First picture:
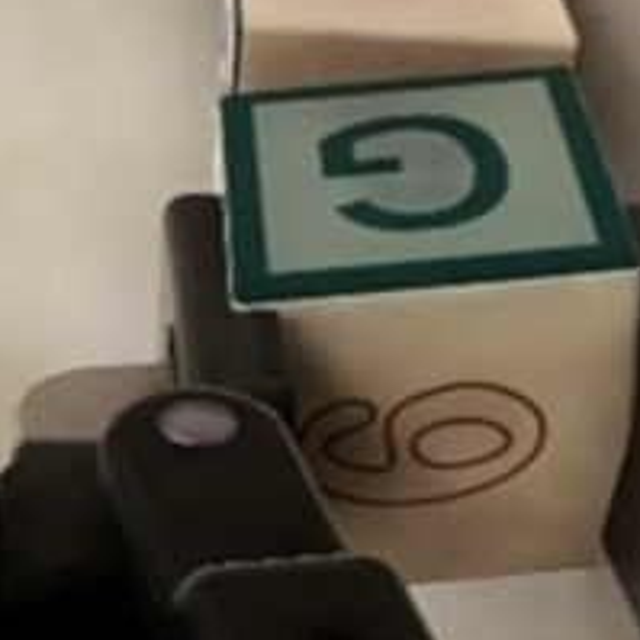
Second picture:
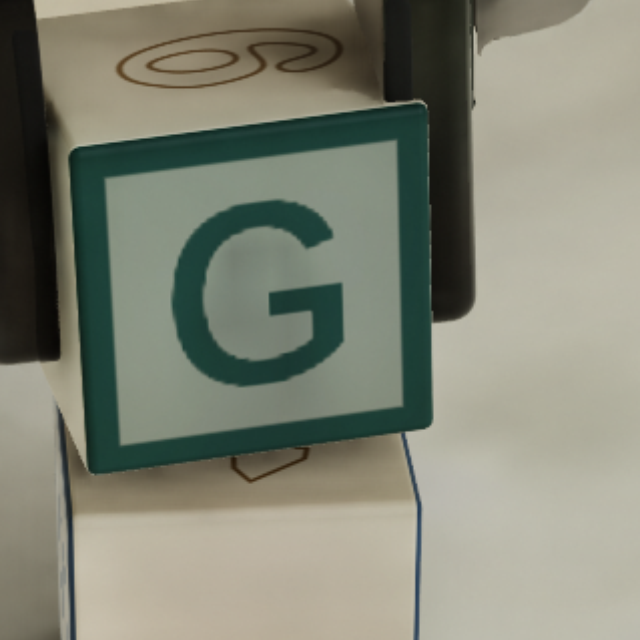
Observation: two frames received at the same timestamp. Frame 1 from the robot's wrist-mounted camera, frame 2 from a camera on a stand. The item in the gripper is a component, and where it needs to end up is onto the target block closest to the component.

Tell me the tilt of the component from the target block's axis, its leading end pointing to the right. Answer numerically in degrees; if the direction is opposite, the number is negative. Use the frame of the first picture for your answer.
-1
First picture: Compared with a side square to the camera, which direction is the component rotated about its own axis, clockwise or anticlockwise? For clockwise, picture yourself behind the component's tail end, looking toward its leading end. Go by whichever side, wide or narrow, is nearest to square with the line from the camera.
clockwise
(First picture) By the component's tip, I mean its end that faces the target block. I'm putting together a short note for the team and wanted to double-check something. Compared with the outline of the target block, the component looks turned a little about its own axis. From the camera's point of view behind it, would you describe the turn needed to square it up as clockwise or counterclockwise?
Clockwise
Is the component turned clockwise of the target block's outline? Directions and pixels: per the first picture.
No.
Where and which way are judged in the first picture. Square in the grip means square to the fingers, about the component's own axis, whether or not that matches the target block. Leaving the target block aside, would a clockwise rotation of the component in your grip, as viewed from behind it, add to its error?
No
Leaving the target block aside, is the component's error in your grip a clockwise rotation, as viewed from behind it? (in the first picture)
No
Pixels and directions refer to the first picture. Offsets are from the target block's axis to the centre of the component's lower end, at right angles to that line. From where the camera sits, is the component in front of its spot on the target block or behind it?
behind
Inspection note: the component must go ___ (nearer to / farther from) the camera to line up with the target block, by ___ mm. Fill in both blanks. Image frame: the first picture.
Nearer to, 2.0 mm
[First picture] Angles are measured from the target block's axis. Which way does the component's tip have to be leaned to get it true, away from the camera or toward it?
Away
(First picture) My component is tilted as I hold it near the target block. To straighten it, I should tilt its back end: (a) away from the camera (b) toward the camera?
b
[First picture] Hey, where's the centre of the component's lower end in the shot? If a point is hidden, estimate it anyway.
(401, 224)
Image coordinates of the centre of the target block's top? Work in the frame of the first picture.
(394, 188)
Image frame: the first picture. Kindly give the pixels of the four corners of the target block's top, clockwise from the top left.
(234, 20), (587, 41), (538, 341), (211, 325)
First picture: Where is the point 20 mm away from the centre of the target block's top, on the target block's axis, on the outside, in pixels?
(415, 308)
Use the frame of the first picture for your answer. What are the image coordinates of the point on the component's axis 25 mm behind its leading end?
(435, 403)
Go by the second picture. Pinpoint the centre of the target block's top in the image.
(231, 420)
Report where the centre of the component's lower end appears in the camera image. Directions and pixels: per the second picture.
(223, 380)
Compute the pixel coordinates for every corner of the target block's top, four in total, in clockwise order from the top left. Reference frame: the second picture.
(49, 342), (385, 327), (426, 504), (65, 520)
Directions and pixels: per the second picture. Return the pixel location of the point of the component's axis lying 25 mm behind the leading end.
(211, 114)
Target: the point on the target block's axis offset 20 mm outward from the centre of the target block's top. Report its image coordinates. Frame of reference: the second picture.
(230, 216)
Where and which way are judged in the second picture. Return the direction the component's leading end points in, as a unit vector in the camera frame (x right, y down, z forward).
[0.07, 0.89, 0.45]
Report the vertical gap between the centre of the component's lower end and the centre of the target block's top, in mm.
2.9 mm
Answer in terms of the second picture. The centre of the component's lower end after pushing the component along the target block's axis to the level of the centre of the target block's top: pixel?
(223, 409)
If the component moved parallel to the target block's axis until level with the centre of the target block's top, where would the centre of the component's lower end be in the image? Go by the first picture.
(398, 208)
